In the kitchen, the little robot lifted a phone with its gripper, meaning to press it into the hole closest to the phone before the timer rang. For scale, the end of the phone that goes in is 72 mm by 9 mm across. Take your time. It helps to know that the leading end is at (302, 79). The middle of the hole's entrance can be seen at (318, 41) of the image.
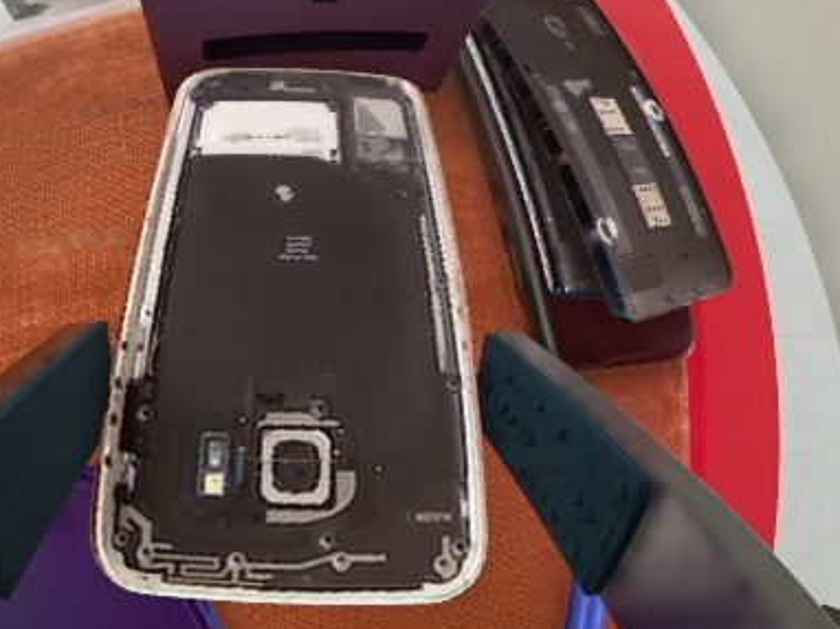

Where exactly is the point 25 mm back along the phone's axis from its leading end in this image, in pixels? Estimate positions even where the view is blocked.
(301, 127)
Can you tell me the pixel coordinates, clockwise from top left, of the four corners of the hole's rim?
(200, 41), (430, 33), (421, 52), (203, 61)
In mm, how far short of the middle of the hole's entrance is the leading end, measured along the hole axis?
16.0 mm
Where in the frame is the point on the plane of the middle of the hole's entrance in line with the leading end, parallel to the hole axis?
(294, 43)
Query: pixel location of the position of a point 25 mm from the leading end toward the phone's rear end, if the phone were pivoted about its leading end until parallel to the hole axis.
(316, 144)
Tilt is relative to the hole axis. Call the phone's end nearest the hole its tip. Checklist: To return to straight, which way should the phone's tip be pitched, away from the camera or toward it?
The tip should be pitched 20° toward the camera.
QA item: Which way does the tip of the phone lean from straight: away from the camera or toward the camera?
The tip leans 20° away from the camera.
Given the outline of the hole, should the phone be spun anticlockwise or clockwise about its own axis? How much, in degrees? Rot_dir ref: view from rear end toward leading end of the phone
1 degree clockwise
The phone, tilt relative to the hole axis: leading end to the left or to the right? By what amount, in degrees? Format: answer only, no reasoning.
6 degrees right
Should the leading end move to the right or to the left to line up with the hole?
right
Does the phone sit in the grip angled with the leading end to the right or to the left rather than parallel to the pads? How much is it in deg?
1 degree right
